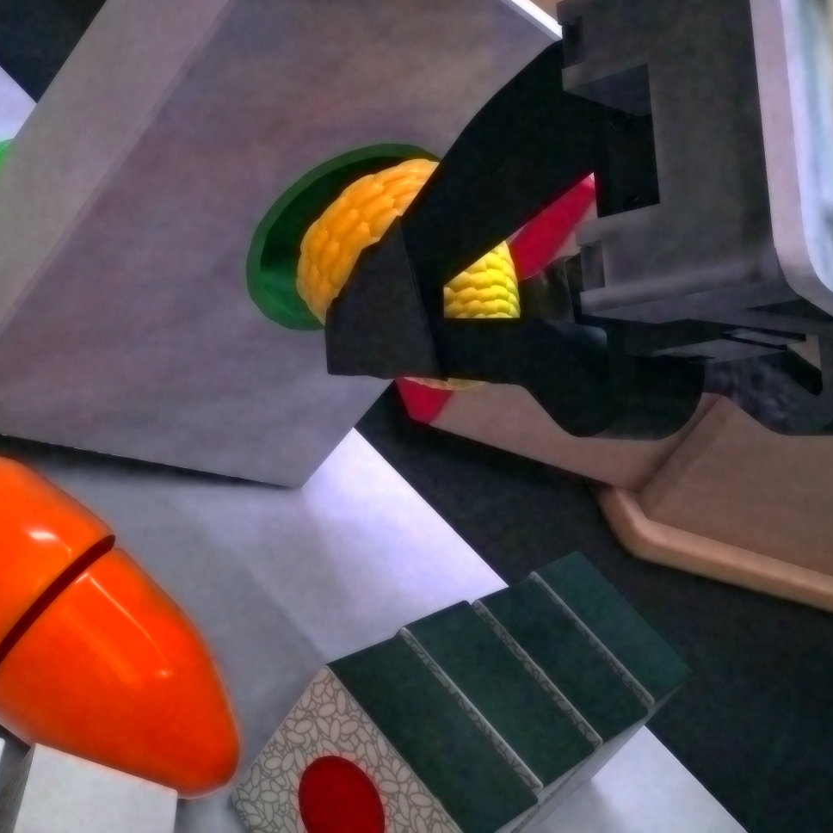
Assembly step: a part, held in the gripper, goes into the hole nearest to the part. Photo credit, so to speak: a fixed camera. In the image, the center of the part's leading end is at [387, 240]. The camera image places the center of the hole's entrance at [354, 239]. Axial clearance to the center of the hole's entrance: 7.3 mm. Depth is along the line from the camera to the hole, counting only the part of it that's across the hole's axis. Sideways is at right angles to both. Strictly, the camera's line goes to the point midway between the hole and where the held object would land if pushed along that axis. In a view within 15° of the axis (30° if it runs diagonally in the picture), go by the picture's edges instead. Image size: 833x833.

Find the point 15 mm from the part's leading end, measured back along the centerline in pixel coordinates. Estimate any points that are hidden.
[426, 289]

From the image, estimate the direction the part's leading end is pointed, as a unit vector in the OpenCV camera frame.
[-0.51, -0.68, 0.53]

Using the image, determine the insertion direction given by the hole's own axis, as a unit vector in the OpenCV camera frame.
[-0.50, -0.67, 0.54]

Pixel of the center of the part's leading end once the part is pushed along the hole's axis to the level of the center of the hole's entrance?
[369, 218]

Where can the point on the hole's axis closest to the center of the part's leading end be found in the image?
[372, 262]

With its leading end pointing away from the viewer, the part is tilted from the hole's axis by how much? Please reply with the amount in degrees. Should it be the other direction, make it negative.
-1

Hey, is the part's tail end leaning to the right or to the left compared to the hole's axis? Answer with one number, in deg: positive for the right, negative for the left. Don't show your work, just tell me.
0

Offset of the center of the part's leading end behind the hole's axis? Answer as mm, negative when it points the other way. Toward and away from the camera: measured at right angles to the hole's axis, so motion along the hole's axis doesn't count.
-2
